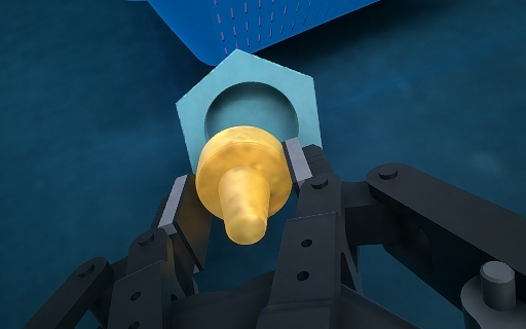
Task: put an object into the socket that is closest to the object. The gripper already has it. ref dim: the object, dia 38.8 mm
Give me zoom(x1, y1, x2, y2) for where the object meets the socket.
zoom(100, 30, 390, 320)
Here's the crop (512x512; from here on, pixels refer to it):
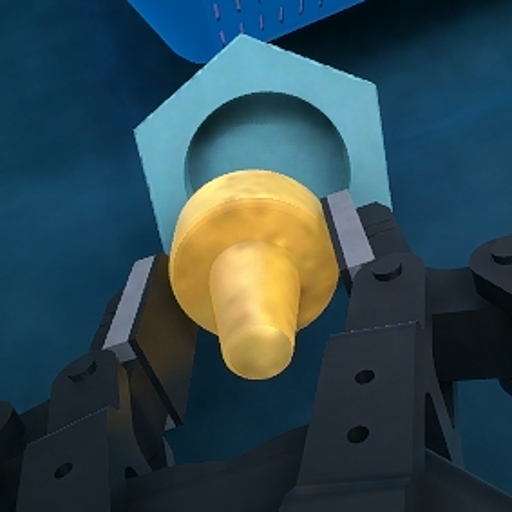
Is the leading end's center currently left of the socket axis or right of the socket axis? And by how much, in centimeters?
left, 0.4 cm
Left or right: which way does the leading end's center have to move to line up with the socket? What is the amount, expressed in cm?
right, 0.4 cm
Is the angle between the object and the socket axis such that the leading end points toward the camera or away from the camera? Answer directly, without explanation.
toward
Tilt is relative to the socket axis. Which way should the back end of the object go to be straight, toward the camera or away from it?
Toward the camera, by 10°.
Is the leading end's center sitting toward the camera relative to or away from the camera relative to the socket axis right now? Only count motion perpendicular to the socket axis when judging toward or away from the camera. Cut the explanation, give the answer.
away
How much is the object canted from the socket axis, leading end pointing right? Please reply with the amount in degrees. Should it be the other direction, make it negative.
0
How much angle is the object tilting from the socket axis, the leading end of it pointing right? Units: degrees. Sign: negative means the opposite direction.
0
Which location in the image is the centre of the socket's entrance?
(267, 177)
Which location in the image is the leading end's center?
(253, 239)
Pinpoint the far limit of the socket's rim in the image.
(271, 255)
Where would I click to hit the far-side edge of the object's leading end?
(257, 303)
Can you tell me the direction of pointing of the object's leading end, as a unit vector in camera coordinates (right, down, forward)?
[-0.07, -0.48, 0.88]
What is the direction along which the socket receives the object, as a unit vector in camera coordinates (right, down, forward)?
[-0.05, -0.31, 0.95]
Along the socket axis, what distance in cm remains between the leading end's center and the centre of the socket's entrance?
Can't tell exactly from nearly end-on: probably 0 to 1.7 cm. A side view would help.
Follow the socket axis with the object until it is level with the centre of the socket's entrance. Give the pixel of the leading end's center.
(253, 233)
